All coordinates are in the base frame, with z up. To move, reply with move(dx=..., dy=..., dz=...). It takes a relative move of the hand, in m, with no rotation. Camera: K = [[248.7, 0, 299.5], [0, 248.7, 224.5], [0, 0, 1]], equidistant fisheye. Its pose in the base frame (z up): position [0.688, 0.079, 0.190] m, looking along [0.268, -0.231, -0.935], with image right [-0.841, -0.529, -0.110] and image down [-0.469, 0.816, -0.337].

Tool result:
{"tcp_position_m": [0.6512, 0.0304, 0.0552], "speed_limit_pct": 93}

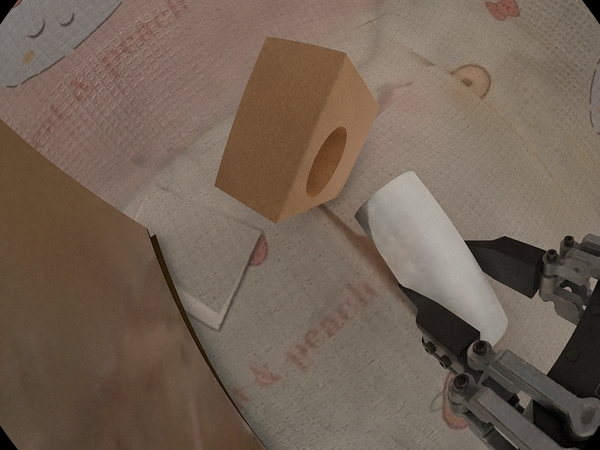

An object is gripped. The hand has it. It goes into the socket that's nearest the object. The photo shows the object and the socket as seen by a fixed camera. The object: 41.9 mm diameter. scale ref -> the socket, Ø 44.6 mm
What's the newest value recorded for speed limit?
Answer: 93%
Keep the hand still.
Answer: move(dx=0.0000, dy=0.0000, dz=0.0000)
